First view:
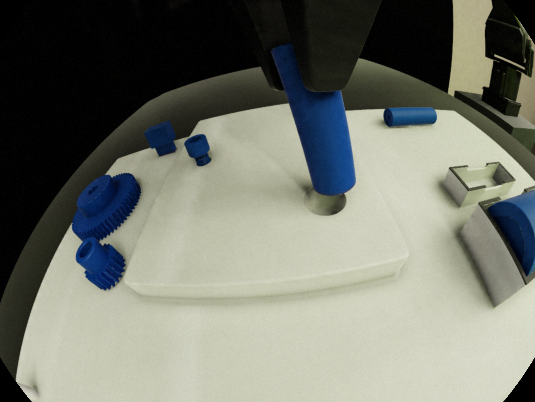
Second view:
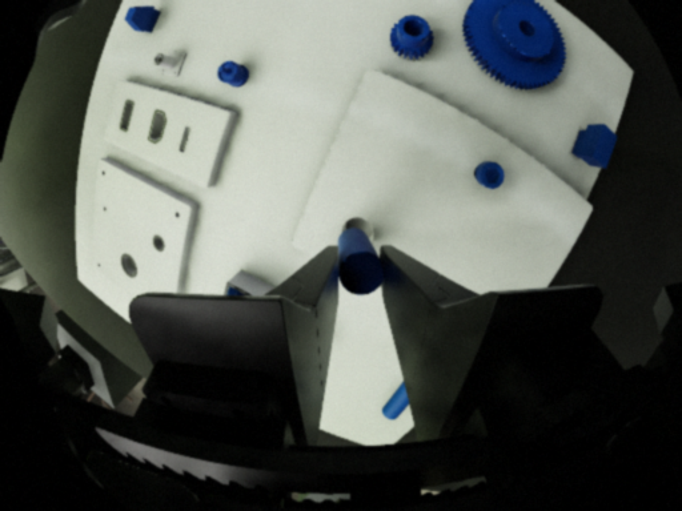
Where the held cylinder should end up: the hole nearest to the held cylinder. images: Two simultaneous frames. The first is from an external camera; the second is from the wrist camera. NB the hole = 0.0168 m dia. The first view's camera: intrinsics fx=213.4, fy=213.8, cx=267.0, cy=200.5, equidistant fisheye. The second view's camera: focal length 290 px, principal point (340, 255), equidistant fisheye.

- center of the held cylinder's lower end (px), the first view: (334, 182)
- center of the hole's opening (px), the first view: (324, 199)
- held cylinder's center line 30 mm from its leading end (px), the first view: (316, 102)
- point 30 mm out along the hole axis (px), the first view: (324, 127)
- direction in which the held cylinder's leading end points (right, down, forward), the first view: [0.33, 0.76, 0.56]
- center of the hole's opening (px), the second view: (357, 233)
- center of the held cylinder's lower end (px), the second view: (353, 243)
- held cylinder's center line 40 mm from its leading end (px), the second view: (359, 266)
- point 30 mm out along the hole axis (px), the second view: (350, 252)
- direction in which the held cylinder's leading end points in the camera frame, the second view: [-0.02, -0.26, 0.97]
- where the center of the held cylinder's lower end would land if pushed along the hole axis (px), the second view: (354, 238)
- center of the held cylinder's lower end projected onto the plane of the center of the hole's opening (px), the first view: (333, 197)
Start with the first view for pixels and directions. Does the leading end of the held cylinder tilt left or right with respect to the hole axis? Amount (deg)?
right, 11°
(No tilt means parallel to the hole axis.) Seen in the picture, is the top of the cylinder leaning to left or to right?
left
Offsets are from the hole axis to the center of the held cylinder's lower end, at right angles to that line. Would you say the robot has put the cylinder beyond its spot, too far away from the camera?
Yes
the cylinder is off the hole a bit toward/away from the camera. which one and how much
away, 1.0 mm
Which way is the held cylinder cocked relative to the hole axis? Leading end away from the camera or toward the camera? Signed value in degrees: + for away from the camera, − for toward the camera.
-4
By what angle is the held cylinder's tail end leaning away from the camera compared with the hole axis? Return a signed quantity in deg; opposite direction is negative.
4
